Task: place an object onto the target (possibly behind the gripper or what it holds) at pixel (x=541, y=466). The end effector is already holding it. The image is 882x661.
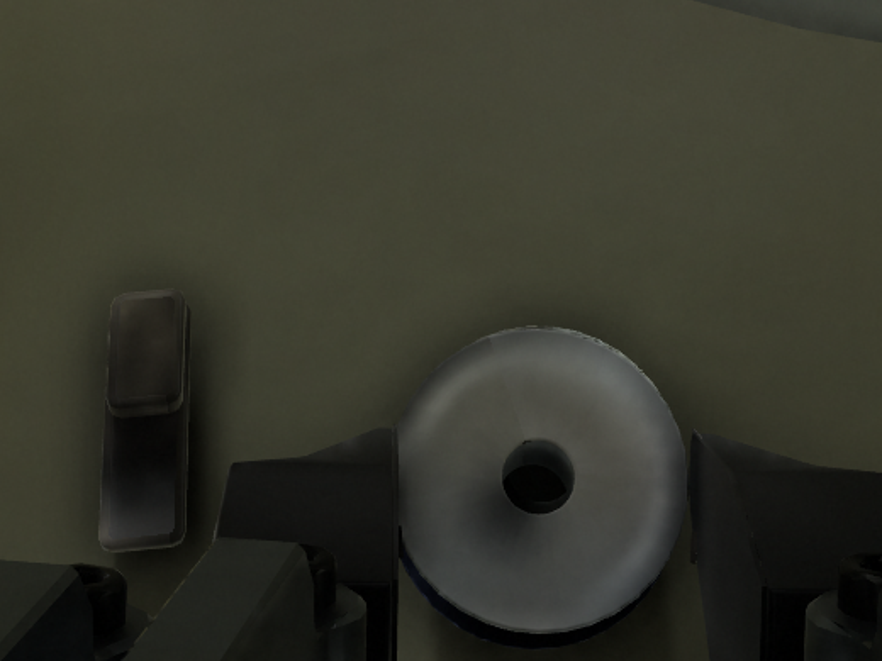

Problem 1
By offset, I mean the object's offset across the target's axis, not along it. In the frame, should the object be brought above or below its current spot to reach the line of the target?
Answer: Above
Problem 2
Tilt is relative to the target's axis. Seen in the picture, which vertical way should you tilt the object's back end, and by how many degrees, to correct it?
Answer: Down, 2°
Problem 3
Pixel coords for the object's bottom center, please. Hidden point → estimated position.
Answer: [532, 500]
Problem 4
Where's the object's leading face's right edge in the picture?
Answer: [676, 500]
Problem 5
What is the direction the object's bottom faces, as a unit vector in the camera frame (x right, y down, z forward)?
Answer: [-0.01, 0.42, 0.91]
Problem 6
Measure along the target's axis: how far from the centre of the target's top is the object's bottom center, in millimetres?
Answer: Hard to tell from nearly end-on: roughly 0 to 22 mm. A side view would help.
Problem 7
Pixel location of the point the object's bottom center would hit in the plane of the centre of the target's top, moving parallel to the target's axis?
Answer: [531, 504]
